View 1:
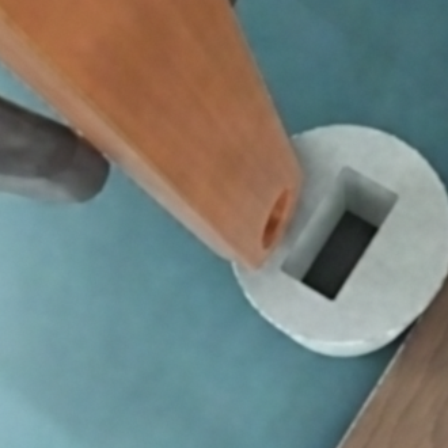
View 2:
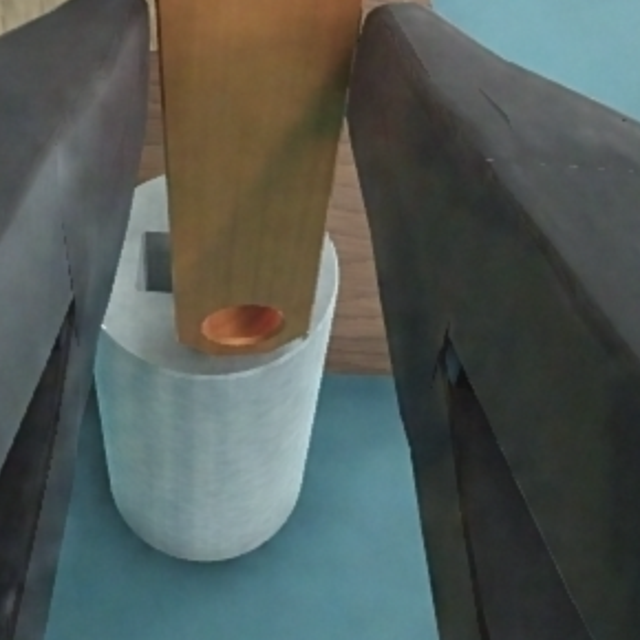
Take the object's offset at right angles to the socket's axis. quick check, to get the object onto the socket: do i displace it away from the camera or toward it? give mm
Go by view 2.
away from the camera, 9.2 mm

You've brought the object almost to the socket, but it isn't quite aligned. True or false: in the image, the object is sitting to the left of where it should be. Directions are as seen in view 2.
False

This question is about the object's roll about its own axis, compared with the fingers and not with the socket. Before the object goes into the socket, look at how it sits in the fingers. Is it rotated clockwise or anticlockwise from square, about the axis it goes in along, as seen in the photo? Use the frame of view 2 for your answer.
It's rotated anticlockwise from square.

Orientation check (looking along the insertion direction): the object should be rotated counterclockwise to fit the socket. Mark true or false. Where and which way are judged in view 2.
False

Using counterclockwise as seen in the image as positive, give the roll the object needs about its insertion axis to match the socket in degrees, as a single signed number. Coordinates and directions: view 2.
-7

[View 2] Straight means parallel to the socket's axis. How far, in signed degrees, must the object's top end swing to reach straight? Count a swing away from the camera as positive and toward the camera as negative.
+5°

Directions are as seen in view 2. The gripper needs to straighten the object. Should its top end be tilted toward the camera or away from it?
away
